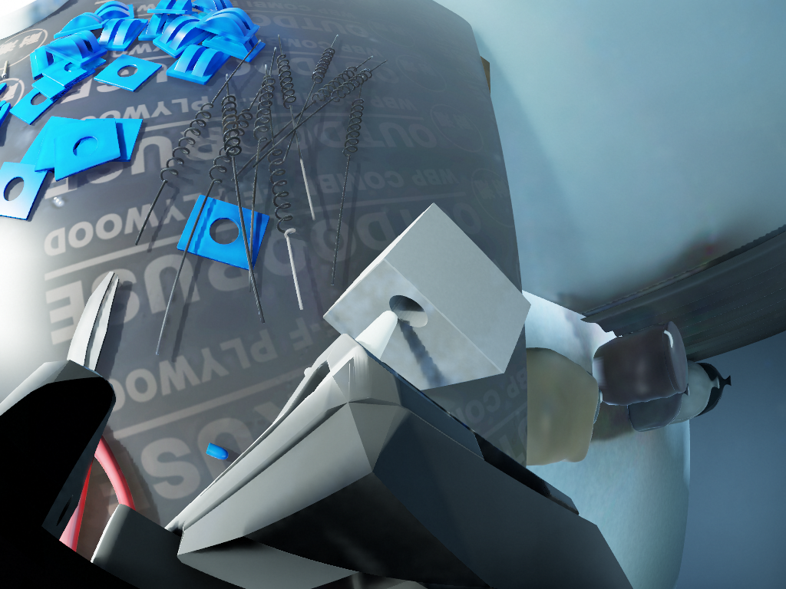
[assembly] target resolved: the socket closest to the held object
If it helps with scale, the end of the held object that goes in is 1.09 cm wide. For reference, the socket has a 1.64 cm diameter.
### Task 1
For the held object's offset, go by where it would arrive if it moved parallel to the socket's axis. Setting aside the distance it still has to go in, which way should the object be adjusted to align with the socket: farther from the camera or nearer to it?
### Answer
Nearer

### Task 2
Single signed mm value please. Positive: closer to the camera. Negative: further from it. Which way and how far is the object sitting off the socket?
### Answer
-3.9

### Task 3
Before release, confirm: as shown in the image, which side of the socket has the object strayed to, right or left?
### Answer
Left

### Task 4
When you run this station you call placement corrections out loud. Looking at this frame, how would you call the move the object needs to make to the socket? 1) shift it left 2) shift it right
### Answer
2

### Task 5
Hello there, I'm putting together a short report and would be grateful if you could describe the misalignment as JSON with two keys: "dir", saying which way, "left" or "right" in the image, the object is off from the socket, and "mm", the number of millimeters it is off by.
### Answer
{"dir": "left", "mm": 4.1}
